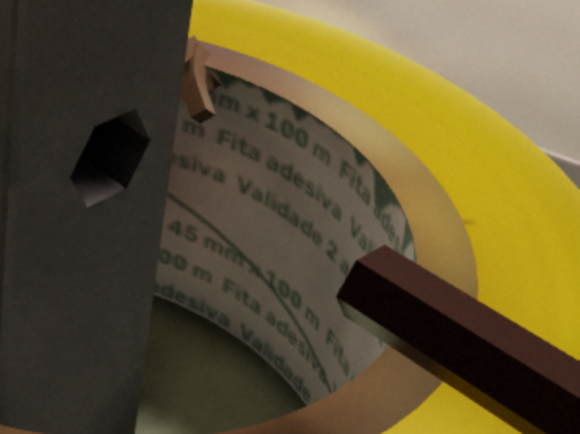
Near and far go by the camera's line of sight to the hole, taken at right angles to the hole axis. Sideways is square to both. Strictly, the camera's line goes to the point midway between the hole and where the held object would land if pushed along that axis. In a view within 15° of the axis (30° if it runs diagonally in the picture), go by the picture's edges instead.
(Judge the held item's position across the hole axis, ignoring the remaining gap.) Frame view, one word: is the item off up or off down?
up
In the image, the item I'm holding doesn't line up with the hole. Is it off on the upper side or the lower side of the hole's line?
upper
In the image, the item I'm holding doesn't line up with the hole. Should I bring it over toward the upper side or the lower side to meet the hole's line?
lower
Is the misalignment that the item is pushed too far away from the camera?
No
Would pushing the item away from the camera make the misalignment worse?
No
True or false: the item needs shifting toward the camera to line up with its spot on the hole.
False
